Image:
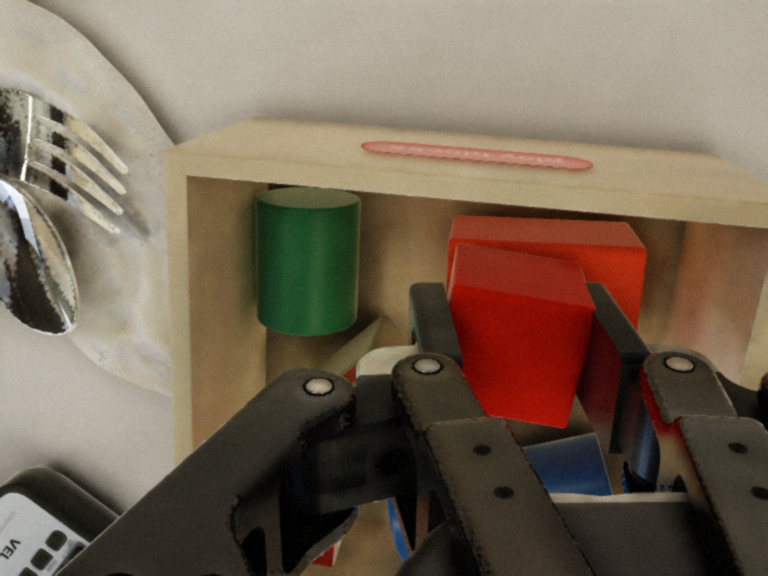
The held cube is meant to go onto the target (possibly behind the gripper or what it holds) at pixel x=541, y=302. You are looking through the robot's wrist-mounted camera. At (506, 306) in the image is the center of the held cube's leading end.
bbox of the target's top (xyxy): [443, 240, 648, 363]
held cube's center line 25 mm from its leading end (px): (510, 351)
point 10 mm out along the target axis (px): (544, 317)
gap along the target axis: 1.6 mm
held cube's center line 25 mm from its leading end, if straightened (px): (508, 346)
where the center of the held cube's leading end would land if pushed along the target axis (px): (506, 304)
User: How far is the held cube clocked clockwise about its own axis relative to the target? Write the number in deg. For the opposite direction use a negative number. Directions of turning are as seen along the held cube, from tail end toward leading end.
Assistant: 7
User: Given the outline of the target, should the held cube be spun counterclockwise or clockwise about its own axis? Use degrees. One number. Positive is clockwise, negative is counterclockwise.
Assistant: -7
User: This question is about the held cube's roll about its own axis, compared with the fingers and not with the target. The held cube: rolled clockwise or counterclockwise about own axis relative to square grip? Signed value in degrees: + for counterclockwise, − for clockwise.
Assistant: -7
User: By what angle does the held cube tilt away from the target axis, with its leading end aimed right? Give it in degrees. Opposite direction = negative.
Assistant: -1
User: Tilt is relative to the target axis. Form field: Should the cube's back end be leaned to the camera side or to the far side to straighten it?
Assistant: The back end should be leaned 3° to the camera side.
